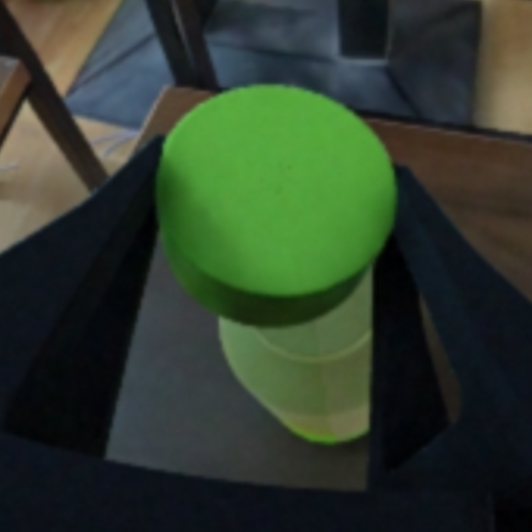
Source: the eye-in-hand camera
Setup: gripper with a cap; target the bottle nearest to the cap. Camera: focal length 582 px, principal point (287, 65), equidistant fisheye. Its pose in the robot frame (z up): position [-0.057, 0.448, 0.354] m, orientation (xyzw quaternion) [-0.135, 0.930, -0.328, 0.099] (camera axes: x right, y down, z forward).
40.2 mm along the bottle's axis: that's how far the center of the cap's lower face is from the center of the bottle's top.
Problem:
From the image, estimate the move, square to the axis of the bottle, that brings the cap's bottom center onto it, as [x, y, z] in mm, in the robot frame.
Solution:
[-7.7, -1.3, 0.0]

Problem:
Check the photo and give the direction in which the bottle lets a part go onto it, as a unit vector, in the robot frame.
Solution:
[0.00, 0.00, -1.00]

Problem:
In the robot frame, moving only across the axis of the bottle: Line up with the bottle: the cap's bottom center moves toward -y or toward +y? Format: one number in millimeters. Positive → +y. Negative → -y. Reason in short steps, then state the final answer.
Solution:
Move to the right ≈ 7.2 mm, along [-0.85, -0.52, 0.00]
Move away from the viewer ≈ -2.9 mm, along [0.52, -0.85, 0.00]
y: 7.2 × -0.52 + -2.9 × -0.85 = -1.3 mm
Final answer: -1.3

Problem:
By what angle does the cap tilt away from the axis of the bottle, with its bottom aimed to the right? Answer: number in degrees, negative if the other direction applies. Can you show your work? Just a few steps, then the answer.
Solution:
Bottom at (268, 226)
20 mm back along its center line: (277, 183)
If it were straight, that would be at (256, 185)
The difference has a component of 21.4 px to the right
At about 5.11 px/mm, that's 21.4 / 5.11 = 4.2 mm
Its top leans asin(4.2 / 20) = 12° that way, so its bottom points to the left
Final answer: -12

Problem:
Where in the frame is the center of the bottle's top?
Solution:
(313, 285)

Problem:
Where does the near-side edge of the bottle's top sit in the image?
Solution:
(331, 353)

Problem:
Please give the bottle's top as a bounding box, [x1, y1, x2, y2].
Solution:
[241, 220, 386, 355]

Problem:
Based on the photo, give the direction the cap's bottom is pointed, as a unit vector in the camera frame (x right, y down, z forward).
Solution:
[-0.11, 0.66, 0.75]

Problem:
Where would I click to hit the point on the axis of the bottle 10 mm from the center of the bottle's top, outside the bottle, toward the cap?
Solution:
(310, 274)

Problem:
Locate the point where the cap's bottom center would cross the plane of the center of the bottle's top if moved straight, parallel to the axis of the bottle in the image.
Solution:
(286, 282)
